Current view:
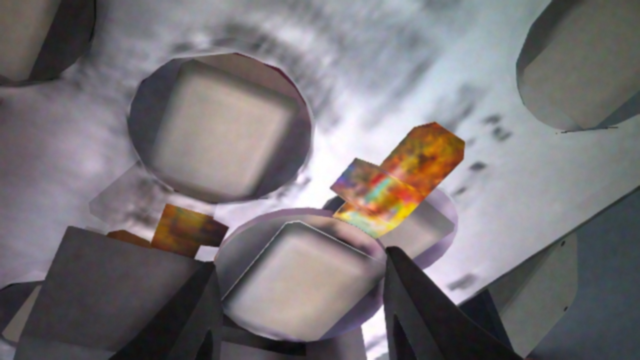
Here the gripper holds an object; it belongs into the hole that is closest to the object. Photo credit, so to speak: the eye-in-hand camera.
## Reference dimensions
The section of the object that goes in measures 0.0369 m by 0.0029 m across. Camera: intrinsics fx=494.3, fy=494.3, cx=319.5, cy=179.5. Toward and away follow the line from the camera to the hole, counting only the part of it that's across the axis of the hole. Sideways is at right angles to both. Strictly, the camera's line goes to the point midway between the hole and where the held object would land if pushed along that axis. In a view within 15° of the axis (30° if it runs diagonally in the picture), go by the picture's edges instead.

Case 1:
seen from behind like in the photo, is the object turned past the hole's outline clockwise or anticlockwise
clockwise

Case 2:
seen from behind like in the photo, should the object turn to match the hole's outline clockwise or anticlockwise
anticlockwise

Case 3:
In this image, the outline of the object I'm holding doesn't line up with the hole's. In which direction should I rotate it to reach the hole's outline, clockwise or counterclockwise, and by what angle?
Counterclockwise, 4.6°.

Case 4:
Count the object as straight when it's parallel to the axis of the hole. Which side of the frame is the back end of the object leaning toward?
Right

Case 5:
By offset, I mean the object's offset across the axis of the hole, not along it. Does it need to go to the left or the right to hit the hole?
left

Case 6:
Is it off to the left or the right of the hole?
right

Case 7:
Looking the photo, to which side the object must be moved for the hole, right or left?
Left

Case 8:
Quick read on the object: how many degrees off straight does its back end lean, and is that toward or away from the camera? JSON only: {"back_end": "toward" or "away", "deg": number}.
{"back_end": "away", "deg": 3.0}

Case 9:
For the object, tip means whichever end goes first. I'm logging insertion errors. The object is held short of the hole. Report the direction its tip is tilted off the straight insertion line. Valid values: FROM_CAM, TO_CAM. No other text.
TO_CAM
